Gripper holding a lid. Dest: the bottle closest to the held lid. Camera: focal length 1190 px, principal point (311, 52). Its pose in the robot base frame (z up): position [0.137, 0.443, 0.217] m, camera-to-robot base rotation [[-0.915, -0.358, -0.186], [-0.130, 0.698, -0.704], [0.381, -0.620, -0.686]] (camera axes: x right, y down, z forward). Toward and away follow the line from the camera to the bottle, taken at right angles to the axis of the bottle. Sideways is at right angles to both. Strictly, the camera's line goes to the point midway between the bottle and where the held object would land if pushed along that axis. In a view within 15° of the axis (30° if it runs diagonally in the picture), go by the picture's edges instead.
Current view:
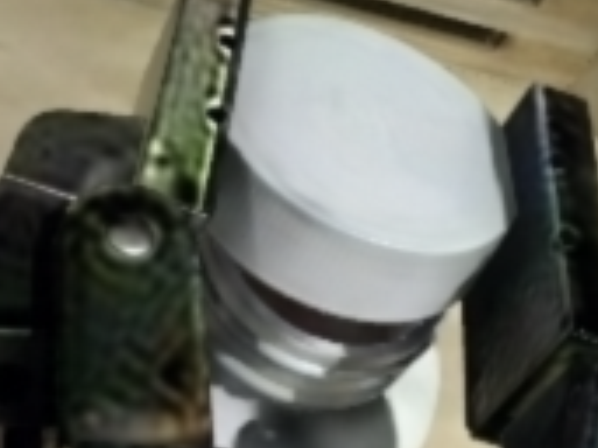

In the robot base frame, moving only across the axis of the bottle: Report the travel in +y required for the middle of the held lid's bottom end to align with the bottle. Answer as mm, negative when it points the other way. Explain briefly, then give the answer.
Move right ≈ 3.6 mm, along [-0.93, 0.38, 0.00]
Move away from the camera ≈ 4.8 mm, along [-0.38, -0.93, 0.00]
y: 3.6 × 0.38 + 4.8 × -0.93 = -3.1 mm
So: -3.1
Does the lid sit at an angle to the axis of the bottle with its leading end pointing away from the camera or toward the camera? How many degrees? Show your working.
Leading end at (330, 190)
10 mm back along its center line: (364, 130)
If it were straight, that would be at (365, 143)
The difference has a component of 10.9 px away from the camera
At about 6.19 px/mm, that's 10.9 / 6.19 = 1.8 mm
Its top leans asin(1.8 / 10) = 10° that way, so its leading end points toward the camera
So: toward, 10°
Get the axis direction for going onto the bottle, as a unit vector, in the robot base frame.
[0.00, 0.00, -1.00]
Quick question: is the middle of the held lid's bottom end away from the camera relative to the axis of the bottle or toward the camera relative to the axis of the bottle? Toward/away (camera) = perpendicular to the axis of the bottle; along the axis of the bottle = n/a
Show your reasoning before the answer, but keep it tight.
Leading end at (330, 190), bottle at (336, 231)
Gap along the axis ≈ 11.1 mm
Pushed straight on, it lands at (296, 238)
Its miss has a component of 29.4 px toward the camera
Scale that way ≈ 6.07 px/mm
Offset = 29.4 / 6.07 = 4.8 mm
So: toward
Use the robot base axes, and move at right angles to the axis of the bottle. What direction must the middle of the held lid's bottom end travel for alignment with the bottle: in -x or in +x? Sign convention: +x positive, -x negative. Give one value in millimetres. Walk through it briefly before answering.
Move right ≈ 3.6 mm, along [-0.93, 0.38, 0.00]
Move away from the camera ≈ 4.8 mm, along [-0.38, -0.93, 0.00]
x: 3.6 × -0.93 + 4.8 × -0.38 = -5.2 mm
So: -5.2
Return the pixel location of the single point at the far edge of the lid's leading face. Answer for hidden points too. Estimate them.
(389, 119)
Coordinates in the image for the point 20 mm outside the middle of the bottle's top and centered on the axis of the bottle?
(403, 143)
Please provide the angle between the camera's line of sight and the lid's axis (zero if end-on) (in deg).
52°
